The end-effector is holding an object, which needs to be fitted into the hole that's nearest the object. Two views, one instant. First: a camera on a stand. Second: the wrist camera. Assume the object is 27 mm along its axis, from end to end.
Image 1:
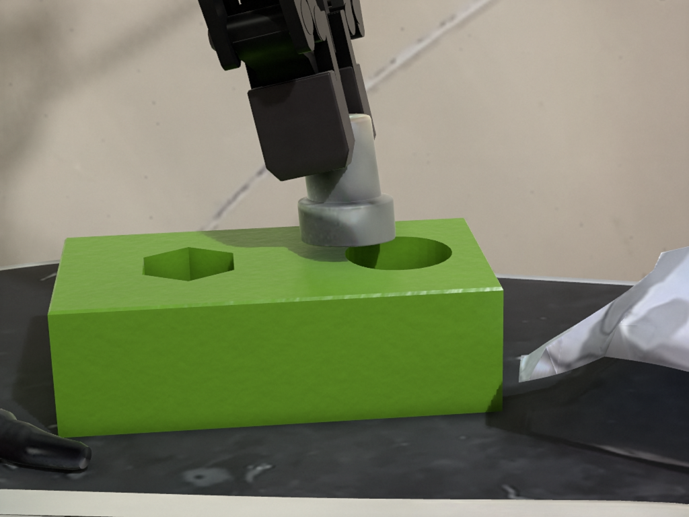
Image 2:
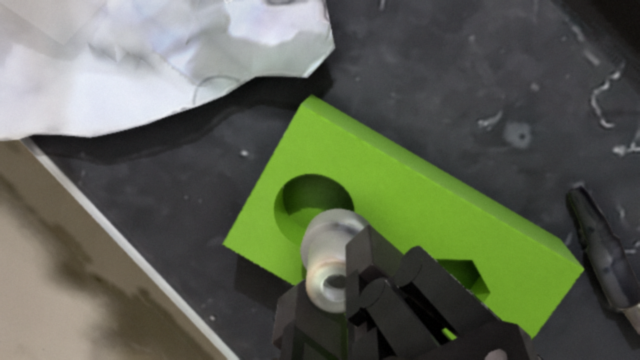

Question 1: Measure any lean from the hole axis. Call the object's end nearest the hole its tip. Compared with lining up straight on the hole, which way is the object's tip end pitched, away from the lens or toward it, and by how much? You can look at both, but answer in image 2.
Toward the lens, 8°
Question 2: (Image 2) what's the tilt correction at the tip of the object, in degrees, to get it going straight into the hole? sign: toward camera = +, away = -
-8°
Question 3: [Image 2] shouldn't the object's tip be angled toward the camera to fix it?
no
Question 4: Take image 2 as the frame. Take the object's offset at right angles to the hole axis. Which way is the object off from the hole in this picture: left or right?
right
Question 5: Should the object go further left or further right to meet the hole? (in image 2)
left
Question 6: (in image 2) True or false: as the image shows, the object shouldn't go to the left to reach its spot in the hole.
False
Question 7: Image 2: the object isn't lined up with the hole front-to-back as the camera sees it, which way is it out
back, away from the camera
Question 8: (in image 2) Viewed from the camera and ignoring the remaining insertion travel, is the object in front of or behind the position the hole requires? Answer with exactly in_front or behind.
behind
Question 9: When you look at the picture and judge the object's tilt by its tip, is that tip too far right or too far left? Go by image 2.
The tip is too far right.
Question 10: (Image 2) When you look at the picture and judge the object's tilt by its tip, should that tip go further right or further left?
The tip should go further left.
